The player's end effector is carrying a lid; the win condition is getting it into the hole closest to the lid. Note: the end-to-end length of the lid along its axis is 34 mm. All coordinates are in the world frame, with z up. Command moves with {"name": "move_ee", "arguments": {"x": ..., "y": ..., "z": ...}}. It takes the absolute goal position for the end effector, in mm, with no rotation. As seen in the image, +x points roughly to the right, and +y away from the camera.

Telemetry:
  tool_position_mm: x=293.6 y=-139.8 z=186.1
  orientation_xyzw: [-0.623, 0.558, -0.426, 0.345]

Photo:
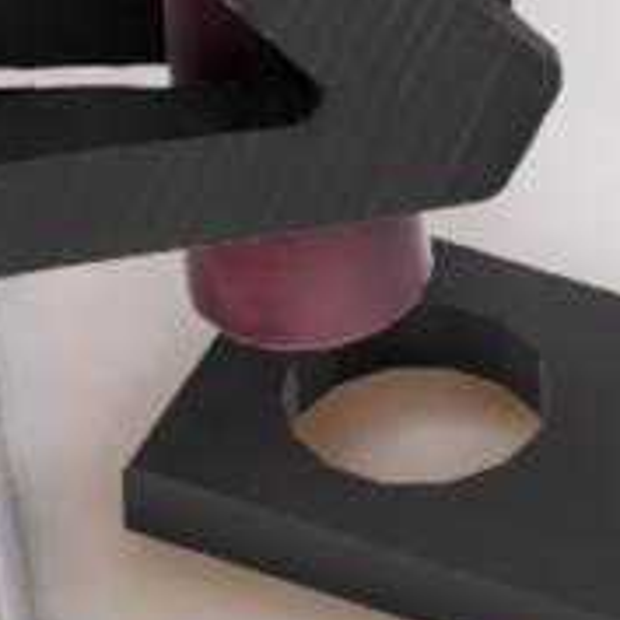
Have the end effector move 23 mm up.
{"name": "move_ee", "arguments": {"x": 293.6, "y": -139.8, "z": 209.1}}
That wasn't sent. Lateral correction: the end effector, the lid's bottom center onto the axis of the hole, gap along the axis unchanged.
{"name": "move_ee", "arguments": {"x": 300.4, "y": -143.1, "z": 186.1}}
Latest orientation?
[-0.623, 0.558, -0.426, 0.345]
